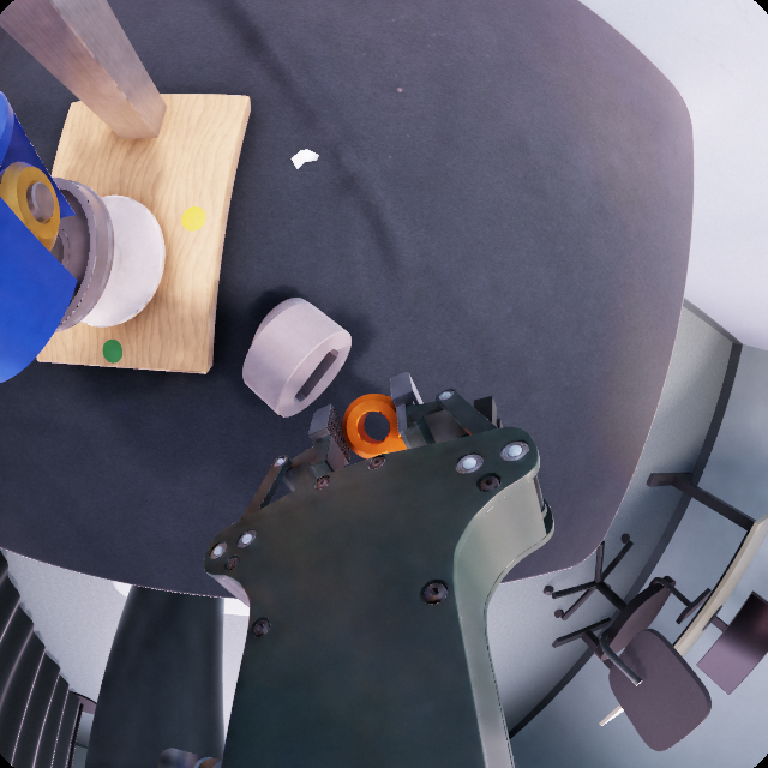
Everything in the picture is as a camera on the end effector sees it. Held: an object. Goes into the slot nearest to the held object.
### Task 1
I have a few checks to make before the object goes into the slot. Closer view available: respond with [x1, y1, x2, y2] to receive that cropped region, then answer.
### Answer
[270, 320, 430, 480]
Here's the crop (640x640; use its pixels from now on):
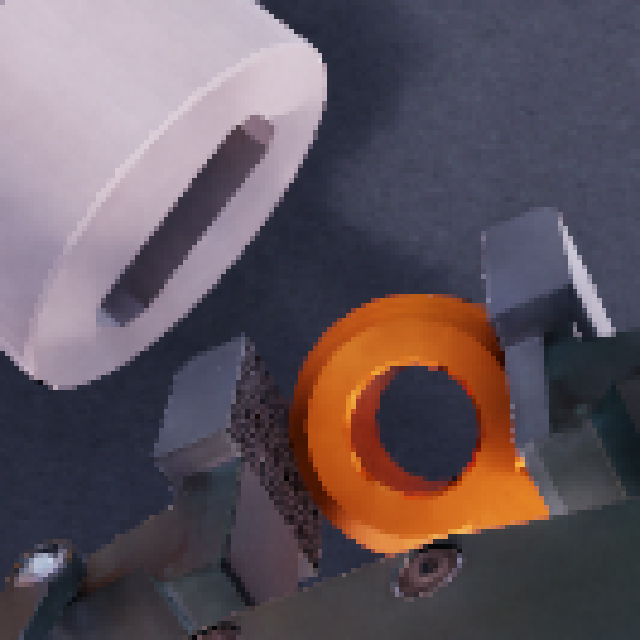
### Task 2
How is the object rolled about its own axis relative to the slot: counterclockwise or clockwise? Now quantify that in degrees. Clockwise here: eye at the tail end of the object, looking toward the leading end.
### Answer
3 degrees counterclockwise
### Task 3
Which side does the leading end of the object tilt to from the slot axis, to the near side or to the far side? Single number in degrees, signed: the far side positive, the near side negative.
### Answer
-1
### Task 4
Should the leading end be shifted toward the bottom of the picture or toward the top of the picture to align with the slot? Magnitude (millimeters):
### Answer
0.3 mm up
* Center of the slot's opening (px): [186, 224]
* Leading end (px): [325, 344]
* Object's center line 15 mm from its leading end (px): [441, 437]
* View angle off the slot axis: 71 degrees
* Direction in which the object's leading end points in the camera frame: [-0.78, -0.60, 0.16]
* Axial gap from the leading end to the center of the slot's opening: 19.0 mm
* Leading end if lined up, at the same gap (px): [324, 339]
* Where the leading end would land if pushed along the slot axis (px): [188, 229]
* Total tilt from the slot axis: 1 degree
